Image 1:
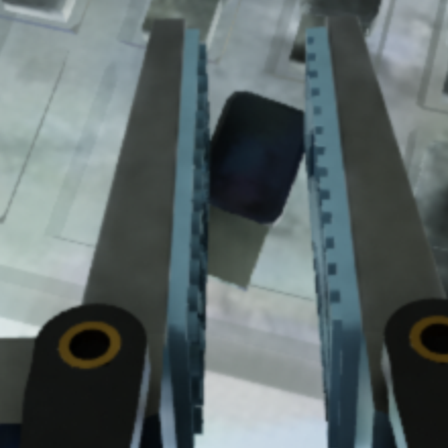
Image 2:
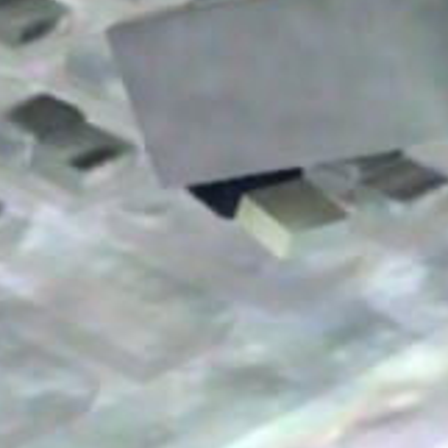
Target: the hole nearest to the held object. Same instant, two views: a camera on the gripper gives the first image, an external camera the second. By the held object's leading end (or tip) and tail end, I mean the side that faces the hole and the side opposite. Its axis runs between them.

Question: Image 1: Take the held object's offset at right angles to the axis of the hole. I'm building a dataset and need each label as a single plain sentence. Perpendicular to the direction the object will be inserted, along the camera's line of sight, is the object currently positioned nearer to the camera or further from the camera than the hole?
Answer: It is positioned nearer to the camera.
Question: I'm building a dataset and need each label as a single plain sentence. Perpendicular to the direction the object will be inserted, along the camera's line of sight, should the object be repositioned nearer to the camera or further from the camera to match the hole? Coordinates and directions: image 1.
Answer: It should be repositioned further from the camera.
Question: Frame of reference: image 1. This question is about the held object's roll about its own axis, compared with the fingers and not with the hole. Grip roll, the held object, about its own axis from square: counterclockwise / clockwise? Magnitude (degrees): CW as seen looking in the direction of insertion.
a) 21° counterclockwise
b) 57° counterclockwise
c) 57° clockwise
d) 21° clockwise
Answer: d
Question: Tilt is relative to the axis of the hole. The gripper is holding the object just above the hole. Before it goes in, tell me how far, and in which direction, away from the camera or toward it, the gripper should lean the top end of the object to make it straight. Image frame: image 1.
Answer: 13 degrees, away from the camera
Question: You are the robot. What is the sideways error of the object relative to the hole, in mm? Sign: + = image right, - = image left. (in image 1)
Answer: -7.2 mm
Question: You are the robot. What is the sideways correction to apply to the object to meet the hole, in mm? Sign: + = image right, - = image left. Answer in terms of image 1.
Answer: +7.2 mm
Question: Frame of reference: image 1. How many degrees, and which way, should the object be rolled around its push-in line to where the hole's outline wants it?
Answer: 6° counterclockwise.
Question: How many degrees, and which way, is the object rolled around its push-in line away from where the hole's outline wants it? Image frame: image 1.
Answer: 6° clockwise.
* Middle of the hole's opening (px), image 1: [287, 191]
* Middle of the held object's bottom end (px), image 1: [243, 193]
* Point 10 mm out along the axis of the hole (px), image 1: [286, 166]
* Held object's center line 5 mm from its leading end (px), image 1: [242, 187]
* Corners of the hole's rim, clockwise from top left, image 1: [257, 90], [367, 114], [320, 302], [202, 273]
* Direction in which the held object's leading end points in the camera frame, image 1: [0.01, 0.28, 0.96]
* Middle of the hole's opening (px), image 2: [234, 225]
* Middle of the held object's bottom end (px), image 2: [240, 201]
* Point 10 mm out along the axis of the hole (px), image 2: [239, 162]
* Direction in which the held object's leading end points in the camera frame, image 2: [-0.29, 0.81, 0.50]
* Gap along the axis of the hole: 8.1 mm
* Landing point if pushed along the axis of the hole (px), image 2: [236, 252]
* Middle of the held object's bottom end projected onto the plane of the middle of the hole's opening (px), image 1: [245, 212]
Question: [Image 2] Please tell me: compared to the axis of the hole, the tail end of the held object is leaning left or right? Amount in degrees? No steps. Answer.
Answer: 12° right
